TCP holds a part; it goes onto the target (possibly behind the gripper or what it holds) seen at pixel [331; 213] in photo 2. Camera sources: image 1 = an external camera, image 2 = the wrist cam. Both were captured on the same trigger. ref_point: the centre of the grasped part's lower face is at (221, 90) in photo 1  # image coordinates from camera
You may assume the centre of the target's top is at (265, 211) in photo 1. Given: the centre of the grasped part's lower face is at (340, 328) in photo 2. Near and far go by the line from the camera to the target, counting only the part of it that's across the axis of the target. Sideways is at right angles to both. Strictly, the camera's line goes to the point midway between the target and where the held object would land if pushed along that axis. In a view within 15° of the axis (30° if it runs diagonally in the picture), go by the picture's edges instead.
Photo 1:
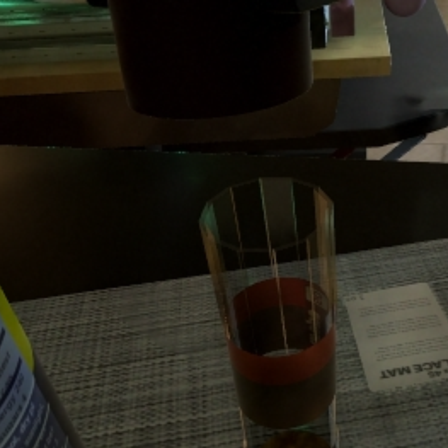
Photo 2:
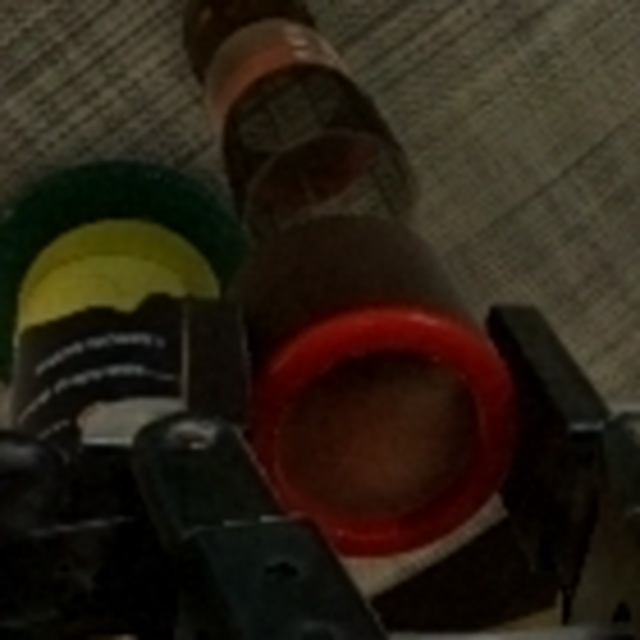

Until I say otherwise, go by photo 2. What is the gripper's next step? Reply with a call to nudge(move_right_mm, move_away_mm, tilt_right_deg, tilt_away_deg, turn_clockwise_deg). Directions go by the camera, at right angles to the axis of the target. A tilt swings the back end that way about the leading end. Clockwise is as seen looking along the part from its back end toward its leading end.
nudge(5.4, -2.2, 2, 8, 0)
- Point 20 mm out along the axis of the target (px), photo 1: (256, 137)
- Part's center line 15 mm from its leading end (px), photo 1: (209, 13)
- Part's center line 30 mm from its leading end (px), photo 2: (366, 423)
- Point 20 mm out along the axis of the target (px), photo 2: (353, 267)
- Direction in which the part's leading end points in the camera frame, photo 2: [0.04, -0.24, 0.97]
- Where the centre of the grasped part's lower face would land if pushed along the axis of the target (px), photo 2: (307, 234)
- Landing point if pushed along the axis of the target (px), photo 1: (242, 216)
